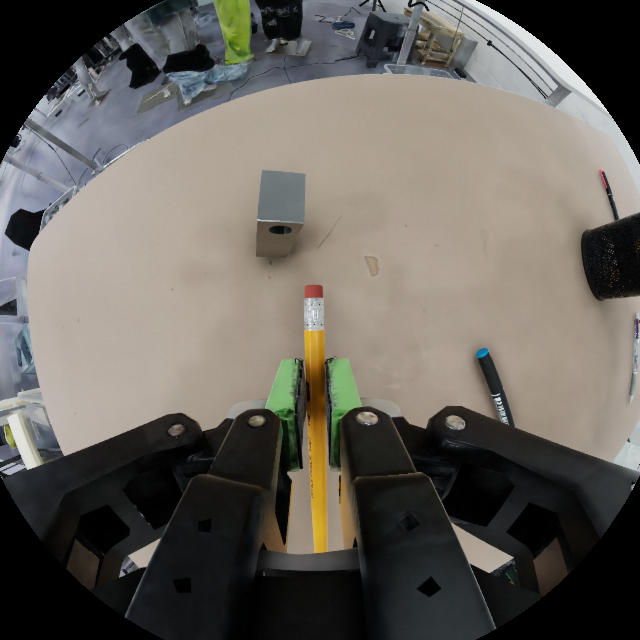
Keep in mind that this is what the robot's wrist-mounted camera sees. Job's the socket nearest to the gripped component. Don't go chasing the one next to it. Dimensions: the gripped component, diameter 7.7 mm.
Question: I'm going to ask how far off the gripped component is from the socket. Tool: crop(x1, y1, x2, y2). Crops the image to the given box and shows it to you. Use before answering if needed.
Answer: crop(220, 190, 450, 420)
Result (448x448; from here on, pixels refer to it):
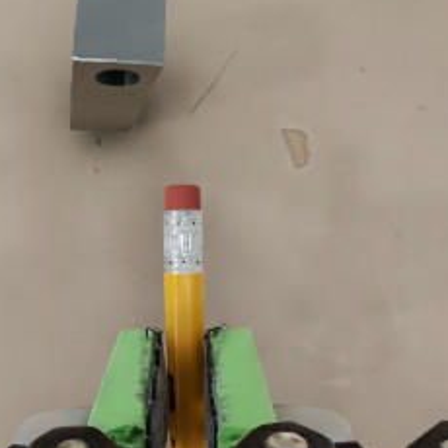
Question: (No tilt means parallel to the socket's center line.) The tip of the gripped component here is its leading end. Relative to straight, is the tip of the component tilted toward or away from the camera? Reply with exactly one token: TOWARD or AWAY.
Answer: TOWARD
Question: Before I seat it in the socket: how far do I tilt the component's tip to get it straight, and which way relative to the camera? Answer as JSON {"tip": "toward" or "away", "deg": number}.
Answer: {"tip": "away", "deg": 2}
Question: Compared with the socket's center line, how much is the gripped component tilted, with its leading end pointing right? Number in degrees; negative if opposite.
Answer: -1
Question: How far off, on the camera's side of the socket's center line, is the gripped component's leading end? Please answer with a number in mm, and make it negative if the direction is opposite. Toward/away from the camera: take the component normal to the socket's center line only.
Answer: +7.0
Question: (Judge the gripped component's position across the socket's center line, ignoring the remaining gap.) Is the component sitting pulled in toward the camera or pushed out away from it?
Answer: Pulled in toward the camera, 7.0 mm.
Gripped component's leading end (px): (182, 186)
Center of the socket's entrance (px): (117, 78)
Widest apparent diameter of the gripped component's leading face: 36 px
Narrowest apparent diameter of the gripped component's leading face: 4 px
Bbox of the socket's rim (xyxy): [94, 69, 140, 86]
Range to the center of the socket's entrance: 10.6 cm
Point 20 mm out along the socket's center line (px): (114, 167)
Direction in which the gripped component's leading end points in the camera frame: [-0.02, -1.00, -0.03]
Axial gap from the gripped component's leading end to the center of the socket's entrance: 25.0 mm
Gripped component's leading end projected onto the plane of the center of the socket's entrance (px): (182, 66)
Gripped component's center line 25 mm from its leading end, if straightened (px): (182, 315)
